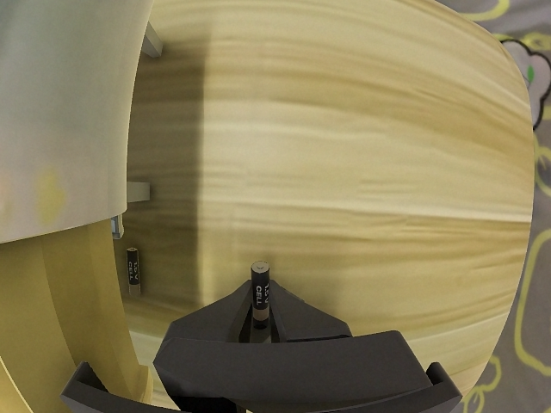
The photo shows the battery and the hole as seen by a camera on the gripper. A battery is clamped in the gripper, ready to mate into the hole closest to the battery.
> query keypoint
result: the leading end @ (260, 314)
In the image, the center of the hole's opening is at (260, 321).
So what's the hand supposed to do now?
Tilt the battery's tail end 3° to the near side, pivoting on its leading end. Move the battery 3.6 mm to the near side. Then slide it straight in.

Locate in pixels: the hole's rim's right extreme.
(269, 321)

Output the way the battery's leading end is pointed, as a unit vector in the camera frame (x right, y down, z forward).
[-0.04, 0.88, 0.47]

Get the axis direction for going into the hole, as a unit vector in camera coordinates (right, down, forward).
[-0.04, 0.86, 0.52]

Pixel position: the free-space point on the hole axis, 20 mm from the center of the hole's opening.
(260, 304)

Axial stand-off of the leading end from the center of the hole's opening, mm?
3.2 mm

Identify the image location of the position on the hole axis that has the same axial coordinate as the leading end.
(260, 319)

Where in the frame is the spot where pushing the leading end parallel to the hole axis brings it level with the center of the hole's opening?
(260, 317)
